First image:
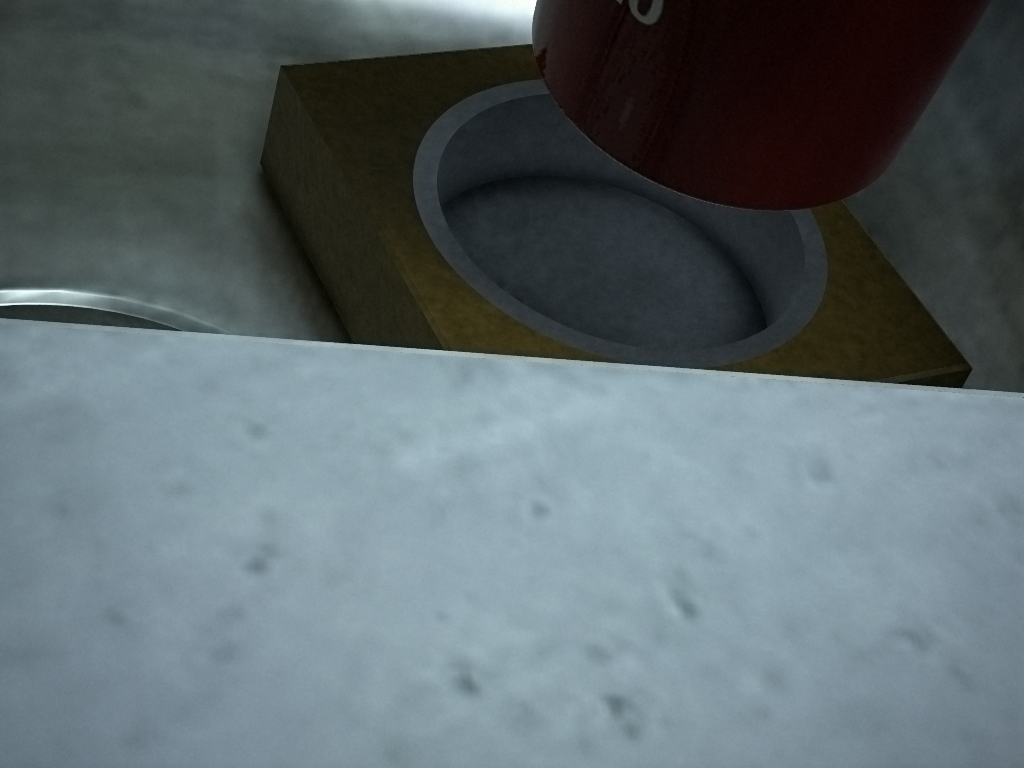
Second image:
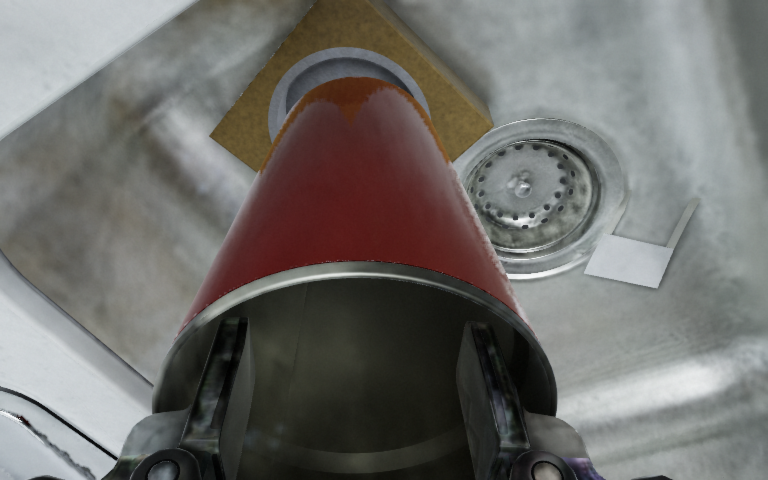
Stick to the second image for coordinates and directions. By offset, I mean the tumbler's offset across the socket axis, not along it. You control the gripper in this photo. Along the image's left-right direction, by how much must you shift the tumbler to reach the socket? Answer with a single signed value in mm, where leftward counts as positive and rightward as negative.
+6 mm
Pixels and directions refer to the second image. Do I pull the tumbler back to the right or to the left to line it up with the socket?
left
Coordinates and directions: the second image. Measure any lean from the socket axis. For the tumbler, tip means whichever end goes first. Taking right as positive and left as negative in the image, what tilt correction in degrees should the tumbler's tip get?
4°
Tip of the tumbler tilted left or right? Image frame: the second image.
Left
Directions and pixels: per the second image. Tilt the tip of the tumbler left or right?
Right
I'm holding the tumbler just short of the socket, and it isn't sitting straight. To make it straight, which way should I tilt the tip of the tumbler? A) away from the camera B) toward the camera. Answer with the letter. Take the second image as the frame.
B
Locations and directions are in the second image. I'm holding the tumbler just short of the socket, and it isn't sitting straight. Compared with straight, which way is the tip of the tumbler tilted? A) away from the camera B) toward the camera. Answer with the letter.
A
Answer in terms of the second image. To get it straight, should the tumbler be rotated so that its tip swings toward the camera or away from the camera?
Toward the camera
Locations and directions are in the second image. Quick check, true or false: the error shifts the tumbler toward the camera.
True
